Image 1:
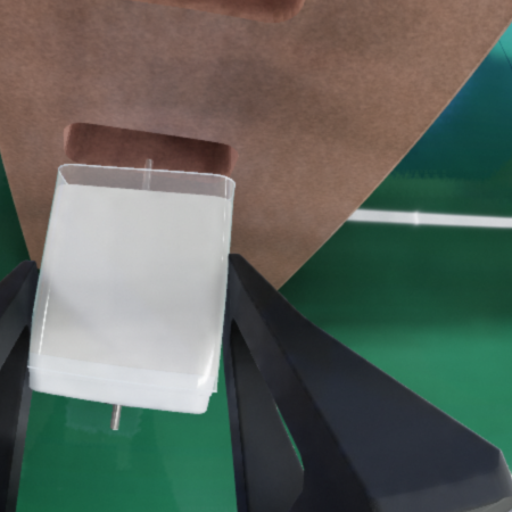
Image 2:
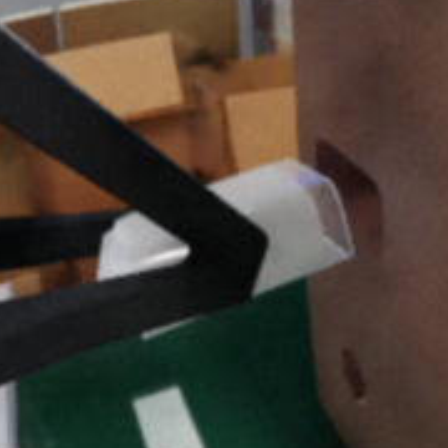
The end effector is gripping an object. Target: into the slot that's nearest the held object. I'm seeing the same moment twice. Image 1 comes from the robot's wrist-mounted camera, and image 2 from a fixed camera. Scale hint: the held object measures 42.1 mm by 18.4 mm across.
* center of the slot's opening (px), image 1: x=149, y=154
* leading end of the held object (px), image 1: x=149, y=159
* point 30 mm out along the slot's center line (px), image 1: x=134, y=269
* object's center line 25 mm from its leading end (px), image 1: x=136, y=259
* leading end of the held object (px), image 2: x=340, y=194
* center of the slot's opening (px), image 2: x=345, y=193
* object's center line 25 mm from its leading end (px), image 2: x=241, y=230
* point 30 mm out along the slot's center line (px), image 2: x=223, y=217
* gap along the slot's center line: 0.0015 m
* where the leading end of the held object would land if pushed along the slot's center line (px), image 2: x=346, y=193
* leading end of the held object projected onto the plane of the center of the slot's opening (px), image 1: x=150, y=154
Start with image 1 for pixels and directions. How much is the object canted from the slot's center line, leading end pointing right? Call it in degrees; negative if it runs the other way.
0
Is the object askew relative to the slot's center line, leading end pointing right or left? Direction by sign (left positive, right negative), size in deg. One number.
0
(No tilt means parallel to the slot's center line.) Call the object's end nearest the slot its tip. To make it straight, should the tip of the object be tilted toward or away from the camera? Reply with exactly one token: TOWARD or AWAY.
AWAY
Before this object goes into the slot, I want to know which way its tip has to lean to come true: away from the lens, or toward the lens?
Away from the lens
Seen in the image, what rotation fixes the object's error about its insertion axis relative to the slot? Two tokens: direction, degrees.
clockwise 10
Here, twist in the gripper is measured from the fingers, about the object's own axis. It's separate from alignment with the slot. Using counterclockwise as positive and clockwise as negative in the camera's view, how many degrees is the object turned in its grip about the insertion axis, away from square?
+7°
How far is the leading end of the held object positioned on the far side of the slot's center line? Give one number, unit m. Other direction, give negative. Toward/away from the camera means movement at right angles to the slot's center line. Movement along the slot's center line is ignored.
0.0000
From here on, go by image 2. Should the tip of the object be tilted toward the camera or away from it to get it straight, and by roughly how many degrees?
Away from the camera, 3°
